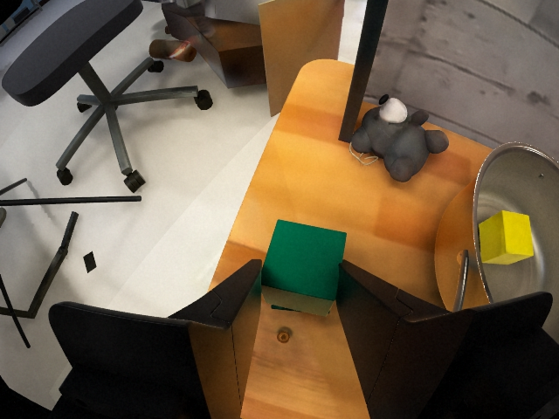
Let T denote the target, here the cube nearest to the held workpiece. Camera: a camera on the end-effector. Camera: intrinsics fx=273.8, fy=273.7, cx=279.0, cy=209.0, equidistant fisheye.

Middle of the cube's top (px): x=303, y=282
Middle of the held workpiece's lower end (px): x=302, y=281
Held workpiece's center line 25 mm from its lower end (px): x=304, y=261
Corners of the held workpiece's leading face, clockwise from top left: x=280, y=249, x=337, y=260, x=326, y=317, x=264, y=303
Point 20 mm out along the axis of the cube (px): x=304, y=277
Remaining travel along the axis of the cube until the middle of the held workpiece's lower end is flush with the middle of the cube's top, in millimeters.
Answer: Can't tell exactly when looking along the axis: about 0 to 13 mm. A side view would help.
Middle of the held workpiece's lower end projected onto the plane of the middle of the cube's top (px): x=302, y=282
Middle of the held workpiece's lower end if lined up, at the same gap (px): x=303, y=281
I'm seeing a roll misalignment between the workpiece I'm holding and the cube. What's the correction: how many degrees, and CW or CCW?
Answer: 8° CCW
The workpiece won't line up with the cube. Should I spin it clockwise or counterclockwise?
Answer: Spin it 8° counterclockwise.
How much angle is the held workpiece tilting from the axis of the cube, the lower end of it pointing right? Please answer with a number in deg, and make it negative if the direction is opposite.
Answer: 0
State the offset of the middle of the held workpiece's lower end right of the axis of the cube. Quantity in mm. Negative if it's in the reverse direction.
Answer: -0.5
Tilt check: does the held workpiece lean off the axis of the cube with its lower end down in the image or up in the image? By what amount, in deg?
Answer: Down, 13°
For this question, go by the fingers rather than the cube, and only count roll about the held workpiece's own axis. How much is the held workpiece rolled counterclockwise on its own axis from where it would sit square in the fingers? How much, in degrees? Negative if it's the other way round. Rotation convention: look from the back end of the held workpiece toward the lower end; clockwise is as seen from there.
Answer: -15
